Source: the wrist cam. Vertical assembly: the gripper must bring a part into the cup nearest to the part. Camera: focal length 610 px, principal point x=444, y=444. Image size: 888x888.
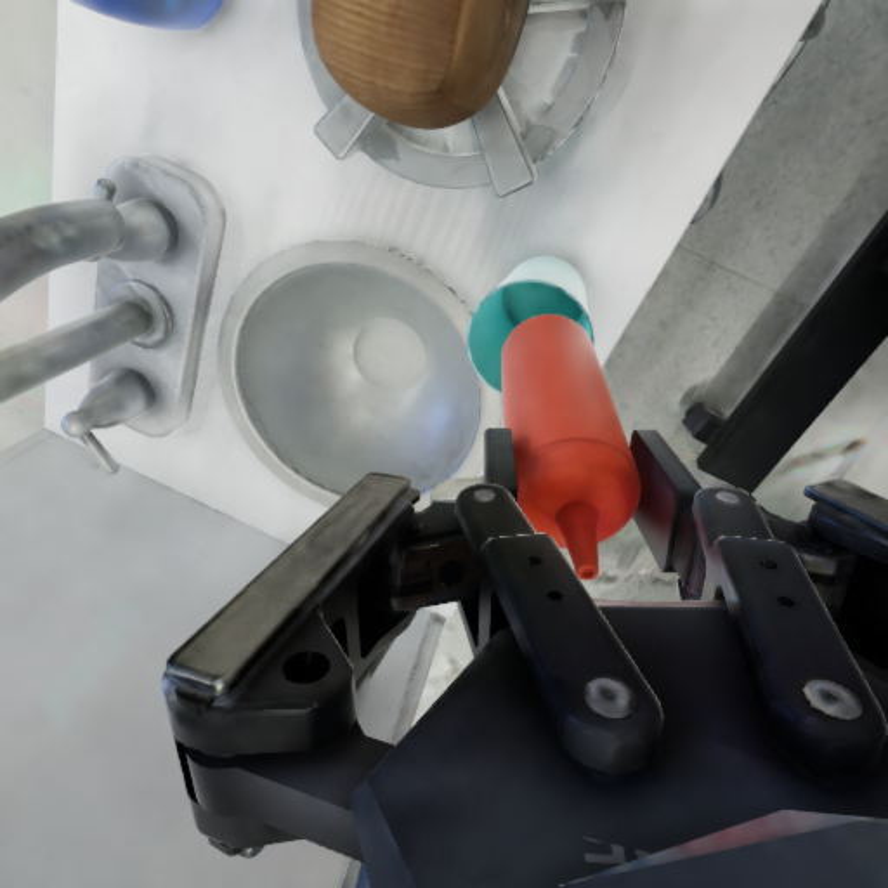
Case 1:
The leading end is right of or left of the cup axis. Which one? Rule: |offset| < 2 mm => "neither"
Right
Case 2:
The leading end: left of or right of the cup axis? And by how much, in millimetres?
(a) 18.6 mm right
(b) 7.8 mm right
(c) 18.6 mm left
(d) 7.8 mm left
b
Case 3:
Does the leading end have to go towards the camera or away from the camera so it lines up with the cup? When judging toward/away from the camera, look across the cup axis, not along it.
Towards
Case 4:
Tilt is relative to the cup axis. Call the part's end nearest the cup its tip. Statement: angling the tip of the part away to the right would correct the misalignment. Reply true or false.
true
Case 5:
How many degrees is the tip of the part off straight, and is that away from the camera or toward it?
3°, toward the camera
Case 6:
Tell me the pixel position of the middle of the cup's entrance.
x=528, y=343
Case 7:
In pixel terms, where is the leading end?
x=546, y=355
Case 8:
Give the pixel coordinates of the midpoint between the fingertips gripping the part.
x=566, y=459
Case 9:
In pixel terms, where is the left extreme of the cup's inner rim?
x=469, y=328
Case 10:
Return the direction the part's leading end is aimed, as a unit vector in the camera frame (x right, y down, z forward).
[0.06, -0.55, 0.83]
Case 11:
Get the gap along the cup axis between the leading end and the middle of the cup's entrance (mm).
5.1
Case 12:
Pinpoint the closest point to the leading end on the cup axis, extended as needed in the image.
x=527, y=348
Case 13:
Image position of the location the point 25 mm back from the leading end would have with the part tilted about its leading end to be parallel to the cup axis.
x=540, y=381
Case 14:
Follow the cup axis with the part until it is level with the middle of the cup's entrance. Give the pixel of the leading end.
x=547, y=351
